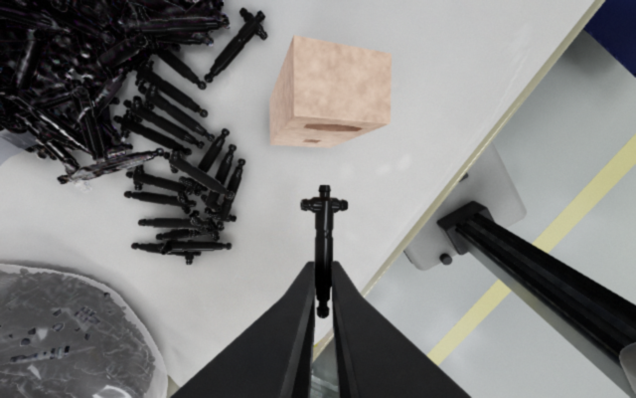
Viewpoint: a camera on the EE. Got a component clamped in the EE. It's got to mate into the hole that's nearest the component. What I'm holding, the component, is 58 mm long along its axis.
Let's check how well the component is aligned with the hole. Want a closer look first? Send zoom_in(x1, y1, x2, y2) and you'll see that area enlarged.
zoom_in(130, 50, 450, 370)
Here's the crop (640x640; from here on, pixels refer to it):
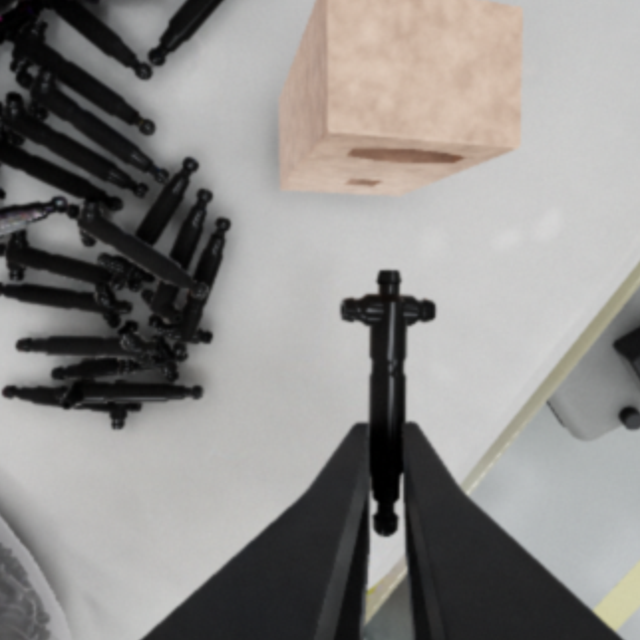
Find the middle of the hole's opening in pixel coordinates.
(406, 156)
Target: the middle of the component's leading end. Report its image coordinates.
(389, 270)
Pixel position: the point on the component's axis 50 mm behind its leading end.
(385, 496)
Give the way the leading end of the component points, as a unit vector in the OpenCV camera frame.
[0.01, -1.00, 0.01]
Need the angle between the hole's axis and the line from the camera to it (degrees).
77°
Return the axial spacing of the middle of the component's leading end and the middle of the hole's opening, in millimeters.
25.2 mm
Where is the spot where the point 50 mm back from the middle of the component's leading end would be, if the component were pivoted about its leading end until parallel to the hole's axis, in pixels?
(388, 490)
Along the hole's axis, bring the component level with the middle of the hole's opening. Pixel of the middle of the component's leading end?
(389, 155)
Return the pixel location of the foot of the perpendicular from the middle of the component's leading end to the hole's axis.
(405, 270)
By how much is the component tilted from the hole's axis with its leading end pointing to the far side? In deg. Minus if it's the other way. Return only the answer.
4
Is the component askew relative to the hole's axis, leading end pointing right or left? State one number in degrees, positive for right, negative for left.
1
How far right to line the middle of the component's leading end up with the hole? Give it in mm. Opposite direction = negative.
3.7
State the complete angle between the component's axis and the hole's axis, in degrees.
4°
